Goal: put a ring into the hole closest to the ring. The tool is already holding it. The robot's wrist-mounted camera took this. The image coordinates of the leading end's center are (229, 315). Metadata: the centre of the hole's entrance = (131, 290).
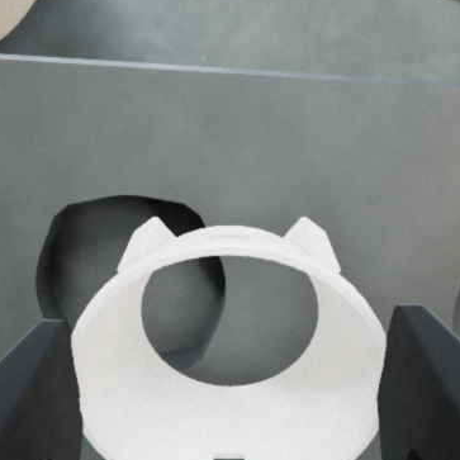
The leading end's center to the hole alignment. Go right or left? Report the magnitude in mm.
left, 16.2 mm
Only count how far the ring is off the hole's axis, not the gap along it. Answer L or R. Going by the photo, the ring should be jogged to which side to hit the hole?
L
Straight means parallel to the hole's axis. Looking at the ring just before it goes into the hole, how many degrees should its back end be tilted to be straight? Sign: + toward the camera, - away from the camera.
+11°
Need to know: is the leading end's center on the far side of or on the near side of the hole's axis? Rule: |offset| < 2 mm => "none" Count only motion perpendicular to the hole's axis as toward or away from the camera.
near side
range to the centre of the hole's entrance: 12.5 cm
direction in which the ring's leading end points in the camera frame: [0.02, -0.52, 0.85]
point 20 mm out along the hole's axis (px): (115, 329)
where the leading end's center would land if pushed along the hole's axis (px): (227, 259)
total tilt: 11°
